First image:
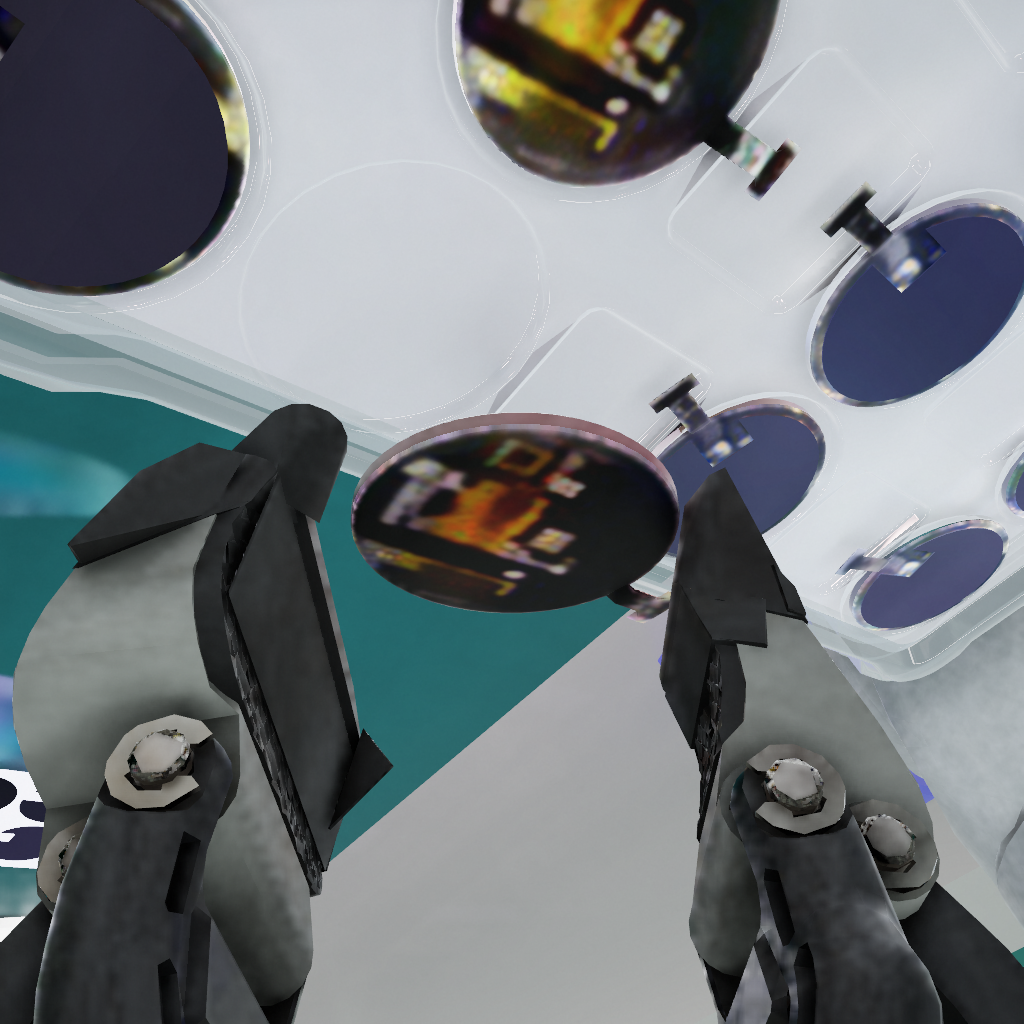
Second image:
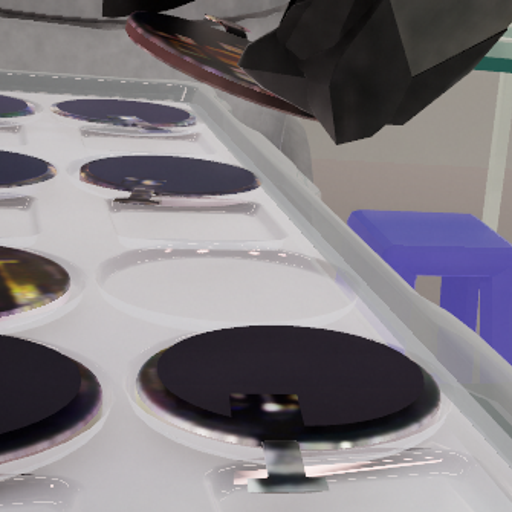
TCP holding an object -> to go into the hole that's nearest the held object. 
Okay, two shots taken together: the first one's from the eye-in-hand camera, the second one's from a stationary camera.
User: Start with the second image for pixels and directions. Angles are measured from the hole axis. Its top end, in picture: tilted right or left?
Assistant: right
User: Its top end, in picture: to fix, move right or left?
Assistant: left
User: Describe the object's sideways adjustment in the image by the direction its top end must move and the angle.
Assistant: Left, 16°
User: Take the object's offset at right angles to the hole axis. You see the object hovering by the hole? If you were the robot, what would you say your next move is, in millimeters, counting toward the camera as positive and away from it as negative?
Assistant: +14 mm
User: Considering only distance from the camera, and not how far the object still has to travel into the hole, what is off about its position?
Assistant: It is too far from the camera
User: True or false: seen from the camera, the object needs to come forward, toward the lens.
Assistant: True
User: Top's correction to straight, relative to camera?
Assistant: 3° away from the camera.
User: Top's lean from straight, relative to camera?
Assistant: 3° toward the camera.
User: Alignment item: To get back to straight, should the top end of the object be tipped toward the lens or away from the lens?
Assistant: The top end should be tipped 3° away from the lens.
